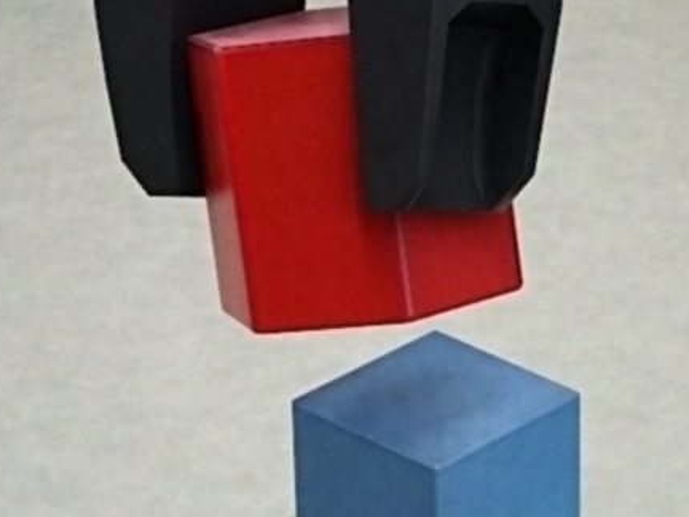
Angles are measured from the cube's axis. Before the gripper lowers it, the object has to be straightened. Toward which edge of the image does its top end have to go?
Right
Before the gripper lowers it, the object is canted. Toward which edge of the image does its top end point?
Left
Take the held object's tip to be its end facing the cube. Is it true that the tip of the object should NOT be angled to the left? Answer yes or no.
no
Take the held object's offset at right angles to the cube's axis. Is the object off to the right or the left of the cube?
It's off to the left.
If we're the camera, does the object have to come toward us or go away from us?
away from us
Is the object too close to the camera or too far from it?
Too close
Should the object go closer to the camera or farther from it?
Farther
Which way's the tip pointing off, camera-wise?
Toward the camera.
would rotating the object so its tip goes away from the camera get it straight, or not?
yes
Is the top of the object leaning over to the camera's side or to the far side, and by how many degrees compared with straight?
To the far side, 17.2 degrees.
